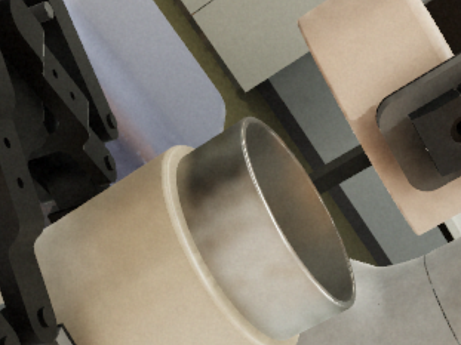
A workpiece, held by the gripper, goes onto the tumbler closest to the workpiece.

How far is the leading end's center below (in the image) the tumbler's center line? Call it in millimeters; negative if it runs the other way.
-11.0
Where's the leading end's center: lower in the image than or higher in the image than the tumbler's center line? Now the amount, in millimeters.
11.0 mm higher
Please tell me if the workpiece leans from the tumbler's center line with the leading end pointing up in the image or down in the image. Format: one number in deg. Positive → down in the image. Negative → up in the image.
1
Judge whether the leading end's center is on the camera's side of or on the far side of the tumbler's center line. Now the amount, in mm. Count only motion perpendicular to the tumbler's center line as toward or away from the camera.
9.7 mm to the far side
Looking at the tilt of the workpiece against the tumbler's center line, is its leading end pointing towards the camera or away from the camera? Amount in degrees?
5 degrees towards
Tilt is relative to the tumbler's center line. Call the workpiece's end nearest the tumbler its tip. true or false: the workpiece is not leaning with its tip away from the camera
true
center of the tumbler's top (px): [303, 210]
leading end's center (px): [358, 130]
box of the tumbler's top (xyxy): [241, 115, 357, 307]
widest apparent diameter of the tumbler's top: 218 px
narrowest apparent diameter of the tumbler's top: 53 px
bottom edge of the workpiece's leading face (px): [418, 235]
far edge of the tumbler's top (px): [322, 197]
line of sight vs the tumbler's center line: 76 degrees
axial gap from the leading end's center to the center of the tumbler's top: 21.2 mm
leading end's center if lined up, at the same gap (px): [375, 170]
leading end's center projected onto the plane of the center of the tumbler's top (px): [290, 170]
